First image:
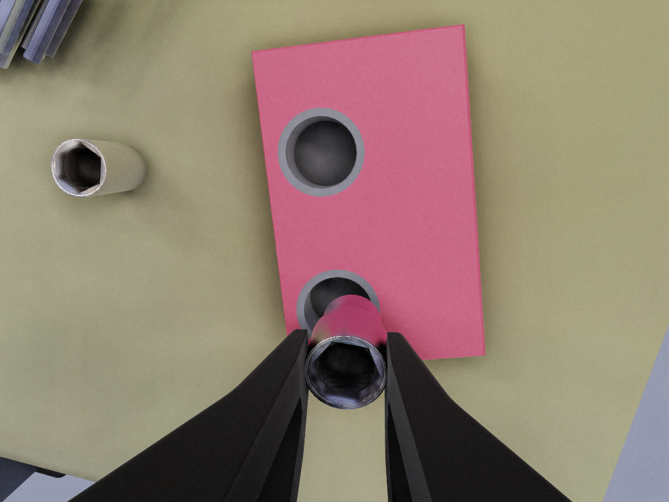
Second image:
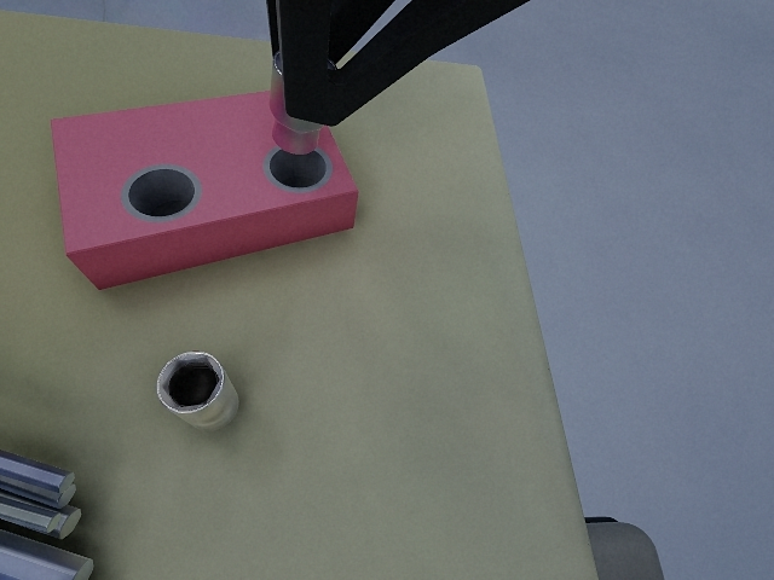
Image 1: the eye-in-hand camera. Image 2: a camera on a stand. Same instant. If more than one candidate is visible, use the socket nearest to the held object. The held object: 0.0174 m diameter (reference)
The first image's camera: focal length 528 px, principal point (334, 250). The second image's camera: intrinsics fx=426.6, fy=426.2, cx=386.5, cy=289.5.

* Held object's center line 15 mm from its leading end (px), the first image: (348, 350)
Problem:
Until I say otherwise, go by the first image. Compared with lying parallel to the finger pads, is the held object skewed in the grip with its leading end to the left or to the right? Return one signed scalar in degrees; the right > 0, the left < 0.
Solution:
2
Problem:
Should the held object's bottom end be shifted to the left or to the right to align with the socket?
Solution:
Left
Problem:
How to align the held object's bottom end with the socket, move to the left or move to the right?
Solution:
Left
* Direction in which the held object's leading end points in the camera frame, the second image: [-0.30, 0.47, 0.83]
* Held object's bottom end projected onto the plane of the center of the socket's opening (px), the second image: (296, 157)
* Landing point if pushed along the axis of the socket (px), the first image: (353, 311)
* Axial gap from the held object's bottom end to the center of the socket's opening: 8 mm
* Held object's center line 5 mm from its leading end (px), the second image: (297, 125)
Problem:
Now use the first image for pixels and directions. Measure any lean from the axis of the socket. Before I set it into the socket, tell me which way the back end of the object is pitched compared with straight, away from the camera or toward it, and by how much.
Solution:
Away from the camera by 9°
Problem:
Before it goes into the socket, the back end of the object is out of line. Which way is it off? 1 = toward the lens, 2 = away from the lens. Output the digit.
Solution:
2
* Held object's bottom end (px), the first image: (352, 320)
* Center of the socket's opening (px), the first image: (337, 310)
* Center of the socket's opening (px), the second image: (298, 166)
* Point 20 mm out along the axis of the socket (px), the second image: (296, 116)
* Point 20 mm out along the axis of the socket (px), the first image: (332, 334)
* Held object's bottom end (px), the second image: (295, 137)
